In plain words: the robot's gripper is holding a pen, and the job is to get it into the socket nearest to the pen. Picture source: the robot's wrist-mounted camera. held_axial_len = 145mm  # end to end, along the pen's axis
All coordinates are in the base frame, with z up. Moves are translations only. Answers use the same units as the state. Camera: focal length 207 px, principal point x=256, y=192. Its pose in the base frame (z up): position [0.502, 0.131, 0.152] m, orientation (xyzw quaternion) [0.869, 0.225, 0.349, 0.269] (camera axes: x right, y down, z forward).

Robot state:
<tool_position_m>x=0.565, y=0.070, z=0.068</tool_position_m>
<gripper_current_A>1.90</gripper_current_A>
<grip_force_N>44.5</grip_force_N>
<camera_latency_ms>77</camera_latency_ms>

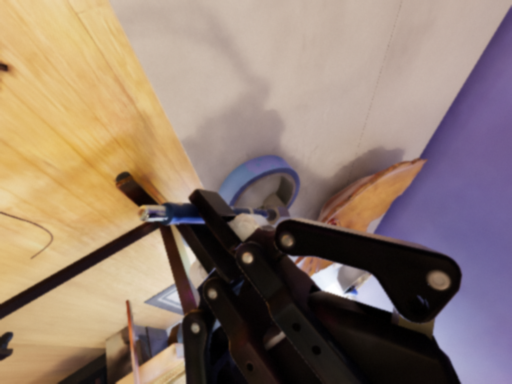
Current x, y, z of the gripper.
x=0.565, y=0.070, z=0.068
